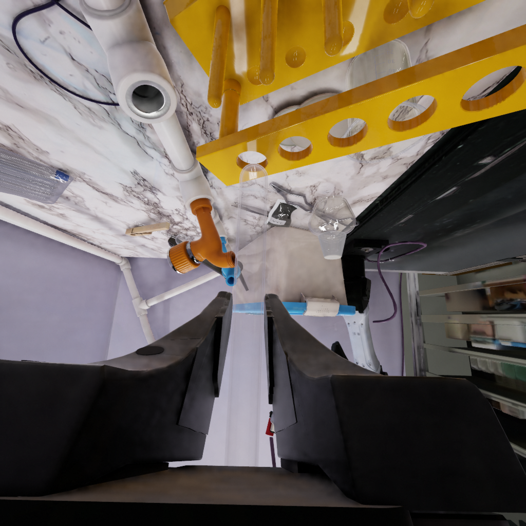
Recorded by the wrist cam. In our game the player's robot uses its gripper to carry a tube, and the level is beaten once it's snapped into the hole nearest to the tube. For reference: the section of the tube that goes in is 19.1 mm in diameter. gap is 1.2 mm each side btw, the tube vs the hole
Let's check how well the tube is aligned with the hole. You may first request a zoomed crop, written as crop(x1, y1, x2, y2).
crop(190, 130, 340, 280)
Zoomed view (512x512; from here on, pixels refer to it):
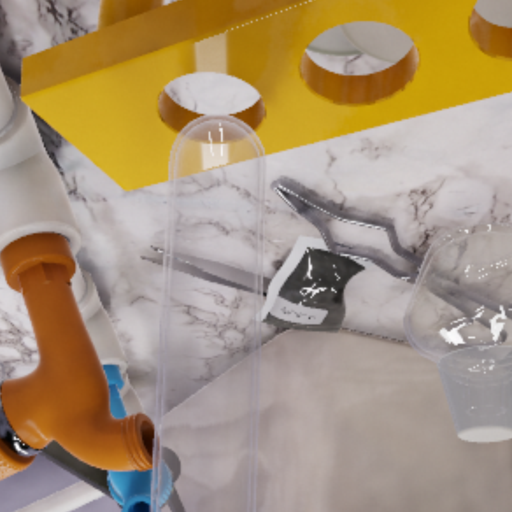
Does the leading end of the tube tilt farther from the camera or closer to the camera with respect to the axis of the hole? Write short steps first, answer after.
If it were straight, the tube would be seen about 54° from end-on
It's seen about 58° from end-on
Its tail end leans 58 - 54 = 4° farther from the camera, so its leading end points closer to the camera
=> closer
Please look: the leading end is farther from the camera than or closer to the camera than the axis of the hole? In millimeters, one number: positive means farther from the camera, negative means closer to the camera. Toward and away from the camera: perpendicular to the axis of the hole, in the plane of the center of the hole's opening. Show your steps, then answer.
Leading end at (219, 121), hole at (211, 110)
Gap along the axis ≈ 4.7 mm
Pushed straight in, it lands at (220, 101)
Its miss has a component of 9.3 px closer to the camera
Scale that way ≈ 3.17 px/mm
Offset = 9.3 / 3.17 = 2.9 mm
=> -2.9
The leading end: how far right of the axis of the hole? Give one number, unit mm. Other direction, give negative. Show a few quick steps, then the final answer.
Leading end at (219, 121), hole at (211, 110)
Gap along the axis ≈ 4.7 mm
Pushed straight in, it lands at (220, 101)
Its miss has a component of 8.8 px right
Scale that way ≈ 4.87 px/mm
Offset = 8.8 / 4.87 = 1.8 mm
=> 1.8
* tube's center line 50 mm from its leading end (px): (209, 360)
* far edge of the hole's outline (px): (210, 142)
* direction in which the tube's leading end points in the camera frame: [0.03, -0.99, 0.16]
